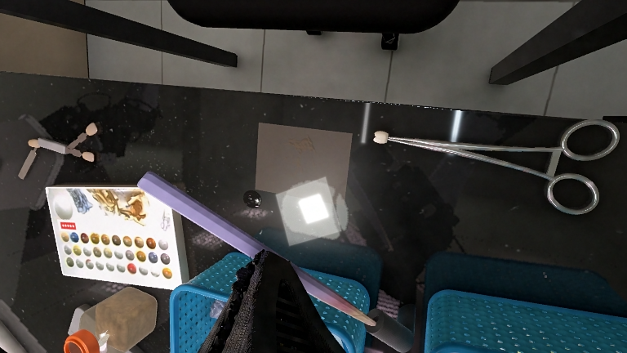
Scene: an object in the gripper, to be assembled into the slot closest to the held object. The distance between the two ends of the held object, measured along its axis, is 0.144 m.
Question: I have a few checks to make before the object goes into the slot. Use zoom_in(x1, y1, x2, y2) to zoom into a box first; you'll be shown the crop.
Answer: zoom_in(330, 253, 430, 353)
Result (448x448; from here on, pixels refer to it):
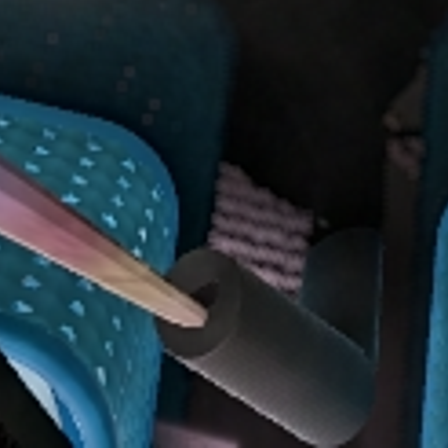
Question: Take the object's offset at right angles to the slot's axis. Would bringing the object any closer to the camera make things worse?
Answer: Yes
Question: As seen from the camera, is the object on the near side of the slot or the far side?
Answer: near
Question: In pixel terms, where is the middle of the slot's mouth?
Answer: (196, 301)
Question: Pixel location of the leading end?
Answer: (200, 323)
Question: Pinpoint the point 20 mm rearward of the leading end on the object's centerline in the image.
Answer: (98, 258)
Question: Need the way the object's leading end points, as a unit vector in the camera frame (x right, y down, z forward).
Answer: [0.70, 0.58, 0.42]
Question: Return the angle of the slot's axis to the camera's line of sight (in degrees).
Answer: 43
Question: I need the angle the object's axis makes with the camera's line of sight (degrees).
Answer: 43
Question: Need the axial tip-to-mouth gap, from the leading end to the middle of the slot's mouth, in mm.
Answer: 1.6
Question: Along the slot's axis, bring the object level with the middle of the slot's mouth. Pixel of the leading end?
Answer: (208, 328)
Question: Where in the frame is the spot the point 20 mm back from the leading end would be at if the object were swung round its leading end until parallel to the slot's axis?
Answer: (99, 256)
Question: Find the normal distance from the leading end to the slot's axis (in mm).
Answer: 4.1
